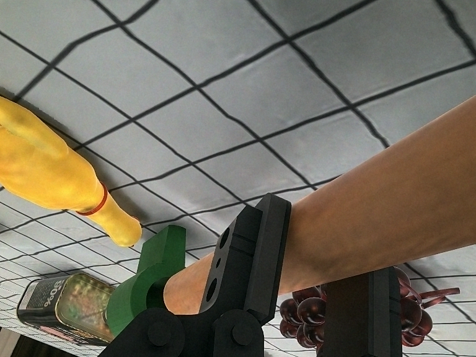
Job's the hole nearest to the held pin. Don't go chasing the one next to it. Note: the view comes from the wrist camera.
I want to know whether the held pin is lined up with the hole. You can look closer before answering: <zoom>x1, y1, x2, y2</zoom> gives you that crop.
<zoom>110, 227, 240, 357</zoom>
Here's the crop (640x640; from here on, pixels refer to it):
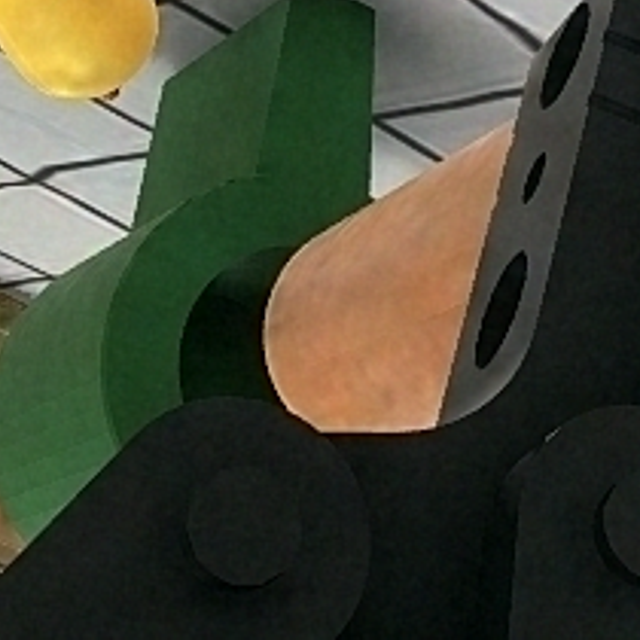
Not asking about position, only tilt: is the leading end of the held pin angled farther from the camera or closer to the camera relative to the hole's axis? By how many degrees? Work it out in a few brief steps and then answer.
If it were straight, the held pin would be seen about 25° from end-on
It's seen about 16° from end-on
Its back end leans 25 - 16 = 9° closer to the camera, so its leading end points farther from the camera
=> farther, 9°
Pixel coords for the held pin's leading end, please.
[374, 335]
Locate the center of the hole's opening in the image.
[294, 366]
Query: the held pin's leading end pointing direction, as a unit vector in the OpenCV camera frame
[-0.35, 0.31, 0.88]
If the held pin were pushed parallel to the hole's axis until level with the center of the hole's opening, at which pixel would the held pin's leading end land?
[293, 366]
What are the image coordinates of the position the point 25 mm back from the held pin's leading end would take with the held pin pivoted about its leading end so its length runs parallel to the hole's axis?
[468, 298]
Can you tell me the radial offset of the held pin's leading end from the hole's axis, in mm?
0.1 mm
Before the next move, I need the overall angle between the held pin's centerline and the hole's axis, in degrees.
9°
